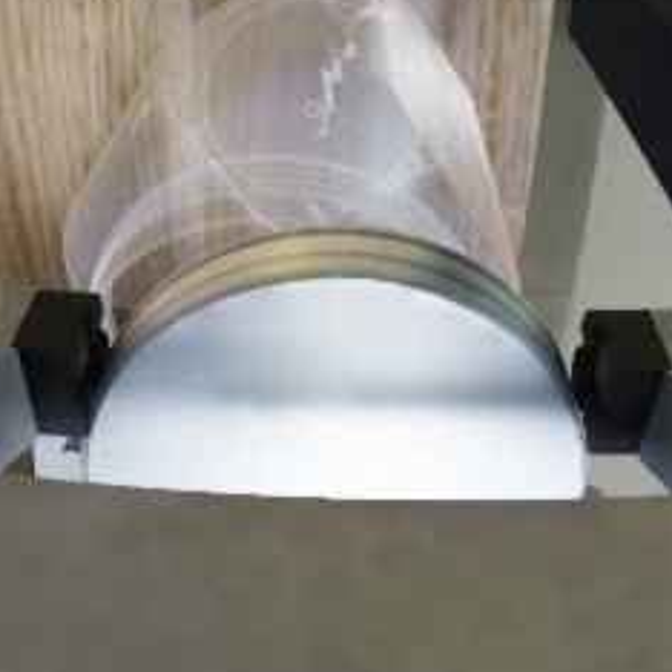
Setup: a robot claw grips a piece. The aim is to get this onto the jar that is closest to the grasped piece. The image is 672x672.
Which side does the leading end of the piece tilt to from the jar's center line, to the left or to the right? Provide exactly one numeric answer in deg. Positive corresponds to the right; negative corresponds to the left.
-1
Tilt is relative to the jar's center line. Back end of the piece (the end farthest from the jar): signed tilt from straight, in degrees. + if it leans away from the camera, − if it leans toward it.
-10°
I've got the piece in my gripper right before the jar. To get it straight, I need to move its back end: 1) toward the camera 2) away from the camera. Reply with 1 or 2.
2
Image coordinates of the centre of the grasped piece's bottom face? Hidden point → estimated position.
[334, 446]
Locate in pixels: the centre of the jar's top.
[276, 391]
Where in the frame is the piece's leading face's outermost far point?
[316, 609]
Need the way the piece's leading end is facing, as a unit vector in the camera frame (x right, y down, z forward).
[0.02, -0.36, 0.93]
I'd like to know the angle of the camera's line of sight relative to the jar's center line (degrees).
43°
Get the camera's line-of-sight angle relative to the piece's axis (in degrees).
37°
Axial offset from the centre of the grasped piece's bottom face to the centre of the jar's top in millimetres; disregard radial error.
13.2 mm
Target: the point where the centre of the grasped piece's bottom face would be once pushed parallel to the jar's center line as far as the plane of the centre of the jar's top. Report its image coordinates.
[336, 395]
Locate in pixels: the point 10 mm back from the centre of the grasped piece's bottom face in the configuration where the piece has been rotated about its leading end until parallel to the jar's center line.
[332, 490]
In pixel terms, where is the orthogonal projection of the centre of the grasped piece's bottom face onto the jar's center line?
[270, 442]
